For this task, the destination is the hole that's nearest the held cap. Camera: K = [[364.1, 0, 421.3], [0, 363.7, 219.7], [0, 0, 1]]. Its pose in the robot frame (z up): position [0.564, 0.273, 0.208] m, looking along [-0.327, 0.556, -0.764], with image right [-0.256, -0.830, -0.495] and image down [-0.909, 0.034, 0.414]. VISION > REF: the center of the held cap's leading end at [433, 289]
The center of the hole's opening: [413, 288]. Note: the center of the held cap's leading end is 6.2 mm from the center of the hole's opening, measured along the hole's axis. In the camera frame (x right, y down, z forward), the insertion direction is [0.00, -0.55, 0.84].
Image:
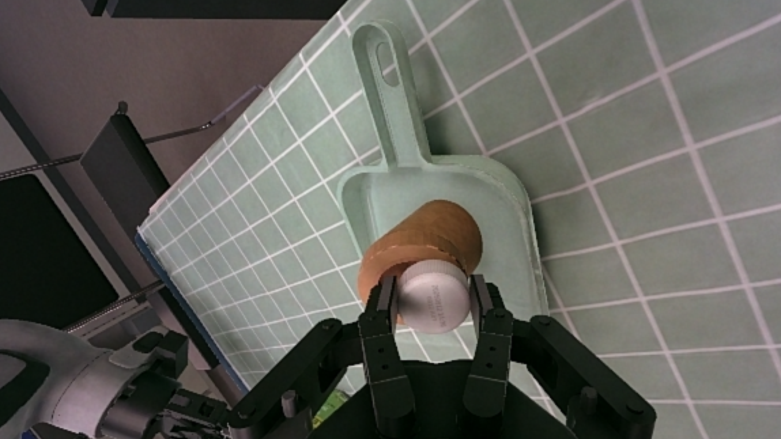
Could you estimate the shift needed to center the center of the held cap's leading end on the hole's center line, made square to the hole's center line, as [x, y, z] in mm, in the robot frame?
[-1.8, 11.6, 5.6]
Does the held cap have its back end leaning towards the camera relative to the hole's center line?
Yes
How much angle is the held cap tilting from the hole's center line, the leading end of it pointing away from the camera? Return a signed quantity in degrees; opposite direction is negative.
+8
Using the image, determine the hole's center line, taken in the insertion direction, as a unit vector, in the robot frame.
[0.23, 0.45, -0.86]
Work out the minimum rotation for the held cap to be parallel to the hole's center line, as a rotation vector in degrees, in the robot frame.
[-2, -7, -4]
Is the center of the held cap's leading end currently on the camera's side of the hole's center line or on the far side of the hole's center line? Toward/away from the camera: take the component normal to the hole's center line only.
Camera's side
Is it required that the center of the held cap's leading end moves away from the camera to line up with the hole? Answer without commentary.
Yes
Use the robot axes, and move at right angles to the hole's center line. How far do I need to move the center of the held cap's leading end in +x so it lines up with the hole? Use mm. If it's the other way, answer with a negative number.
-1.8
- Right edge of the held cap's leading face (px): [469, 289]
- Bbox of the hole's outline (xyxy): [377, 261, 448, 313]
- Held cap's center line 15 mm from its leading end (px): [433, 306]
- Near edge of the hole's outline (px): [412, 261]
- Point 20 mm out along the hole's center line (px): [412, 314]
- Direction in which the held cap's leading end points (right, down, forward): [0.00, -0.42, 0.91]
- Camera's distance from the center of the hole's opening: 22.4 cm
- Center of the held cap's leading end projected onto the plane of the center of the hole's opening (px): [432, 282]
